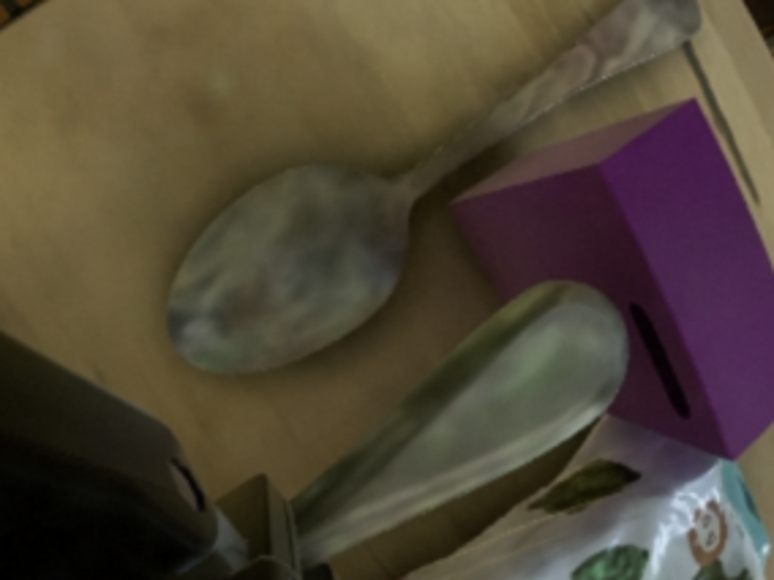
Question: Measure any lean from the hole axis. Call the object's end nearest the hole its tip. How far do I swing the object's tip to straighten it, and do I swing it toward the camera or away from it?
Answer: 4.3°, away from the camera

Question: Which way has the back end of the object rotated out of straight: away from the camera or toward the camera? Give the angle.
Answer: Away from the camera, 4.3°

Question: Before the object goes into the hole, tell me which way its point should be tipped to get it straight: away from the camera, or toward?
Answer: Away

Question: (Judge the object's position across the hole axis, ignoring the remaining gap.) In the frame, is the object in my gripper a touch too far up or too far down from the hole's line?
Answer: up

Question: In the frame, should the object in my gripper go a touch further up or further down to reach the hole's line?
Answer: down

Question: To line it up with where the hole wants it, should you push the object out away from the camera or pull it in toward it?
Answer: Push out

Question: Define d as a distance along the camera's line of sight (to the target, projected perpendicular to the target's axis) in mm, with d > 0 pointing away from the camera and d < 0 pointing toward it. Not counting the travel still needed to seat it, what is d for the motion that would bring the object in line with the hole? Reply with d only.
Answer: 11.1
